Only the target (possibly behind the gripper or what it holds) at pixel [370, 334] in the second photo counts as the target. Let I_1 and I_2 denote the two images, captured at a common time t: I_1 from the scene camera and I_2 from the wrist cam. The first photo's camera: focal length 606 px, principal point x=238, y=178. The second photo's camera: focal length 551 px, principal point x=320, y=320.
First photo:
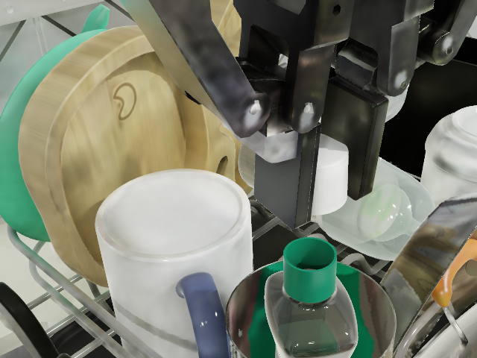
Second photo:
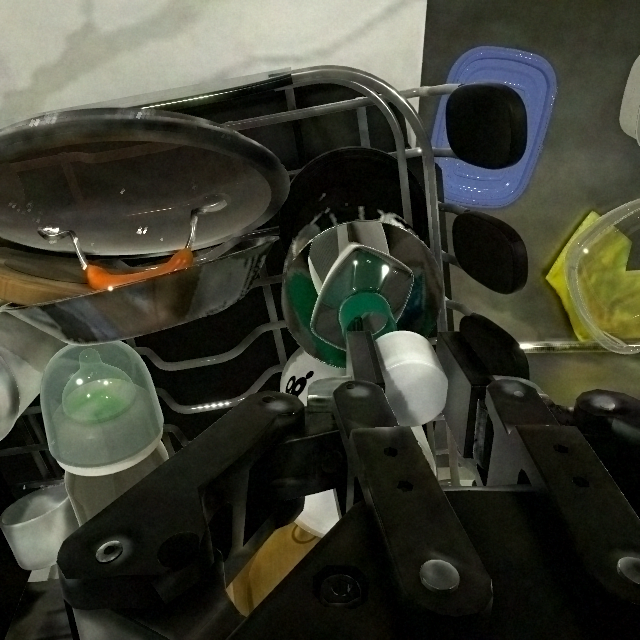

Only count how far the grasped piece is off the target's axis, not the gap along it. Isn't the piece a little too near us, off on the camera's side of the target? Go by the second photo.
Yes

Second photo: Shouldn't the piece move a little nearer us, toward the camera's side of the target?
No

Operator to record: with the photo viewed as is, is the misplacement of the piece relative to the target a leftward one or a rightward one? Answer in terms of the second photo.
Rightward

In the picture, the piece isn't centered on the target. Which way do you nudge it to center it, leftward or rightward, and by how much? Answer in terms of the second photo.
Leftward, 6.3 mm

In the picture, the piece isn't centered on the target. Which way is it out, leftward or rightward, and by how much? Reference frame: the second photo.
Rightward, 6.3 mm
